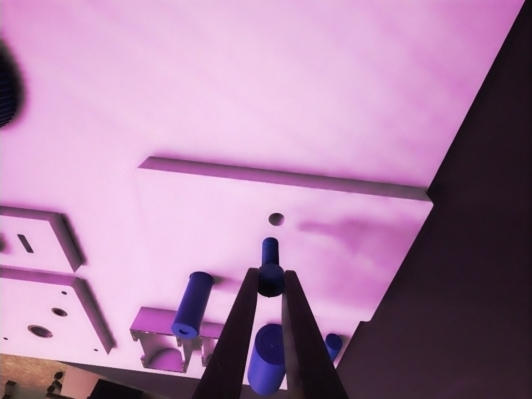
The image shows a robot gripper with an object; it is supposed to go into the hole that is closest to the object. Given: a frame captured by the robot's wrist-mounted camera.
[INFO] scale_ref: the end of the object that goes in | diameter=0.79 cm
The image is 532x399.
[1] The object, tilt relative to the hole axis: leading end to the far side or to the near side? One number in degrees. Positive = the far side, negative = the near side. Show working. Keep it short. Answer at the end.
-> Leading end at (270, 242)
20 mm back along its center line: (270, 273)
If it were straight, that would be at (267, 274)
The difference has a component of 1.2 px to the near side
At about 1.53 px/mm, that's 1.2 / 1.53 = 0.8 mm
Its rear end leans asin(0.8 / 20) = 2° that way, so its leading end points to the far side
=> 2

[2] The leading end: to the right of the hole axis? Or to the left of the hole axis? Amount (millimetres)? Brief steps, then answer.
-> Leading end at (270, 242), hole at (276, 219)
Gap along the axis ≈ 15.5 mm
Pushed straight in, it lands at (272, 222)
Its miss has a component of 4.4 px left
Scale that way ≈ 1.84 px/mm
Offset = 4.4 / 1.84 = 2.4 mm
=> Left, 2.4 mm

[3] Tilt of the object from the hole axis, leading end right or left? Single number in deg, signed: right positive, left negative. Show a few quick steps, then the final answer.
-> Leading end at (270, 242)
20 mm back along its center line: (270, 273)
If it were straight, that would be at (267, 274)
The difference has a component of 3.0 px right
At about 2.29 px/mm, that's 3.0 / 2.29 = 1.3 mm
Its rear end leans asin(1.3 / 20) = 4° that way, so its leading end points left
=> -4

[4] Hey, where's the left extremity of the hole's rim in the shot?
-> (268, 218)

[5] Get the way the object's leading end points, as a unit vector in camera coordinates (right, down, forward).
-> [0.01, -0.53, 0.84]

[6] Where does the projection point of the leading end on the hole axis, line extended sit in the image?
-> (275, 239)
